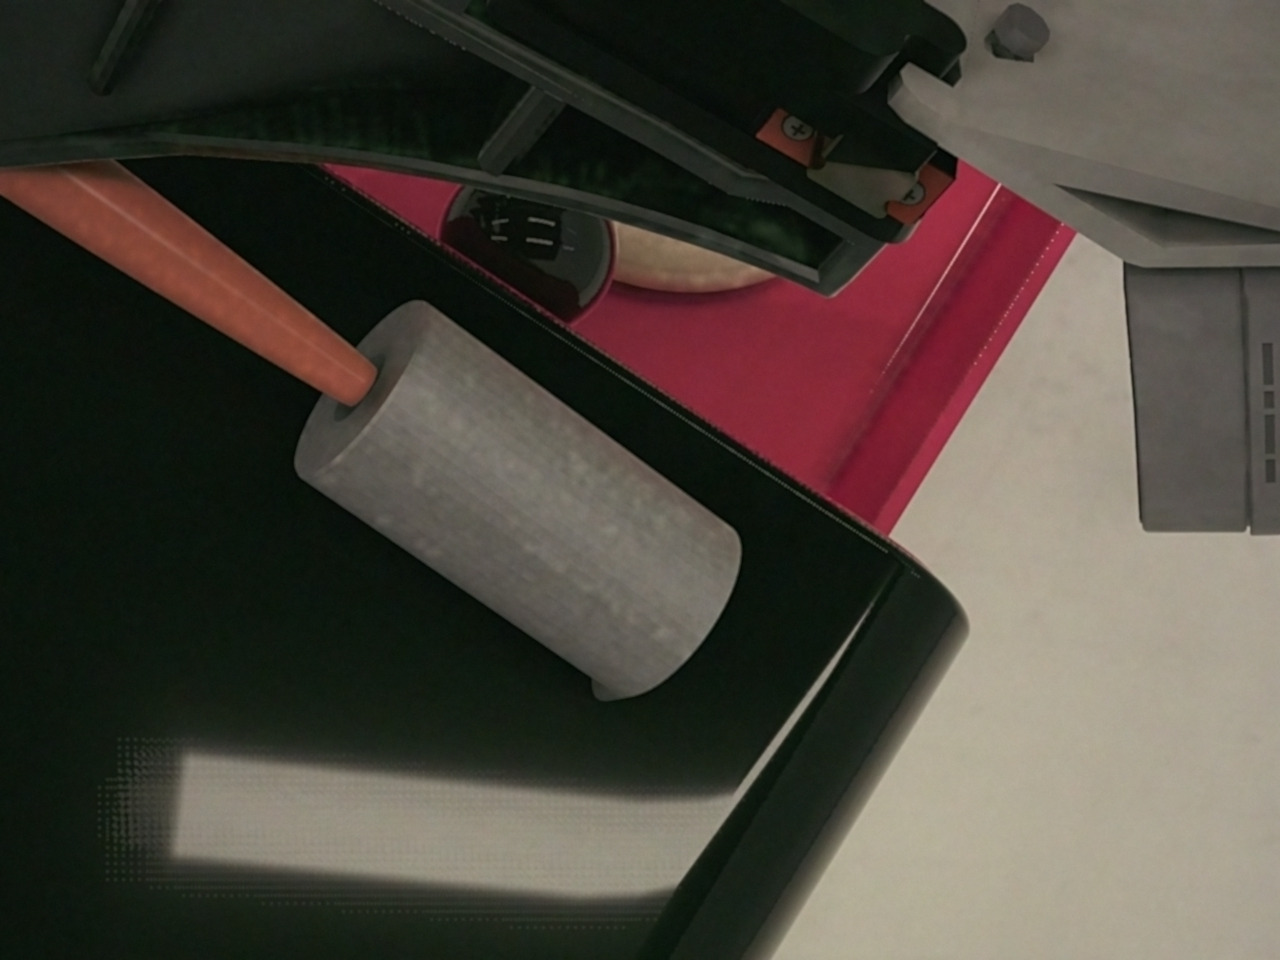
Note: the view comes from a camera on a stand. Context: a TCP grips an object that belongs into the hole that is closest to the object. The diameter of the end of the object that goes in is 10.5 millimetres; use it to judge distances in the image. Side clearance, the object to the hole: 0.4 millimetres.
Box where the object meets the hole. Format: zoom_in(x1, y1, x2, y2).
zoom_in(110, 180, 460, 530)
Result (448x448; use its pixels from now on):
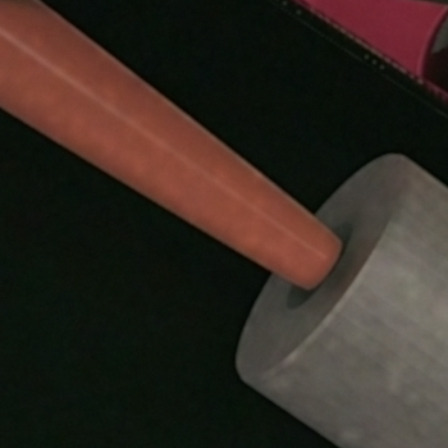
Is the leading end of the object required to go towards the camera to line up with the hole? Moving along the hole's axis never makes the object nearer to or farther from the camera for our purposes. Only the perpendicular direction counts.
No
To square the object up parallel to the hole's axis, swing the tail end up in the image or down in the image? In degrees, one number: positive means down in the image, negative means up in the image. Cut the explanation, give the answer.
-1
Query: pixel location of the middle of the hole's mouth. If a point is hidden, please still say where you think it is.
(319, 265)
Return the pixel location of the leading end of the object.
(331, 270)
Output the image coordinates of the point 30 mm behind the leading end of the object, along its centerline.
(91, 103)
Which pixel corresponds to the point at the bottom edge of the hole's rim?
(288, 308)
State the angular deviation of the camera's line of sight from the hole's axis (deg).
75°
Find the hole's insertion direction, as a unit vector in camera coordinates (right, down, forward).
[0.75, 0.55, 0.37]
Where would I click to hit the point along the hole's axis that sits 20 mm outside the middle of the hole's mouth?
(167, 156)
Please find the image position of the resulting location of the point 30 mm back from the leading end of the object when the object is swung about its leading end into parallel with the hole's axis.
(93, 101)
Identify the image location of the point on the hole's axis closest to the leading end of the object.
(312, 259)
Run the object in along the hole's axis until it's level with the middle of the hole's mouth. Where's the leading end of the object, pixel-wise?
(338, 275)
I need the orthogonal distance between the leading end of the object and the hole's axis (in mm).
8.4 mm
